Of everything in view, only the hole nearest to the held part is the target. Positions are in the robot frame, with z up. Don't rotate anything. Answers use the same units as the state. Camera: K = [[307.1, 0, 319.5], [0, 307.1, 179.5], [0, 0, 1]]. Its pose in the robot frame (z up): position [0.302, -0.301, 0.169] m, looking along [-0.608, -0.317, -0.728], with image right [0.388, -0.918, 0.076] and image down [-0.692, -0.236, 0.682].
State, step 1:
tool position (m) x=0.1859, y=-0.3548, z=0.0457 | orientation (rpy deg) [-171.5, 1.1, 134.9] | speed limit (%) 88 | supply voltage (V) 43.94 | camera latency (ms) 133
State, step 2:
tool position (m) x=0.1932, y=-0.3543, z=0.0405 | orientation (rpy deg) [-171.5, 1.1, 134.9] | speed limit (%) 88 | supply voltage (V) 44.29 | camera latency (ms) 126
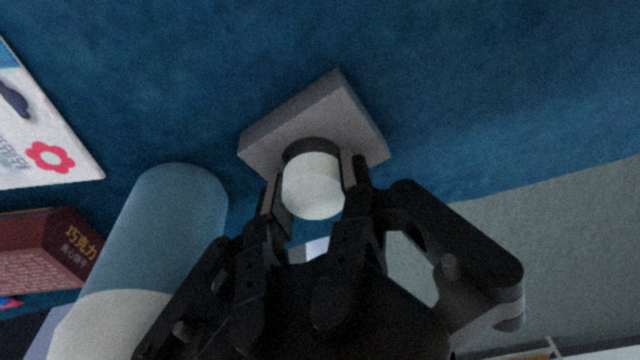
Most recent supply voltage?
44.29 V
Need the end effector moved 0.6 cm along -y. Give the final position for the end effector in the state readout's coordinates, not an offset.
x=0.1932, y=-0.3603, z=0.0405
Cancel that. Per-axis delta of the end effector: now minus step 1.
x=0.0073, y=0.0005, z=-0.0052
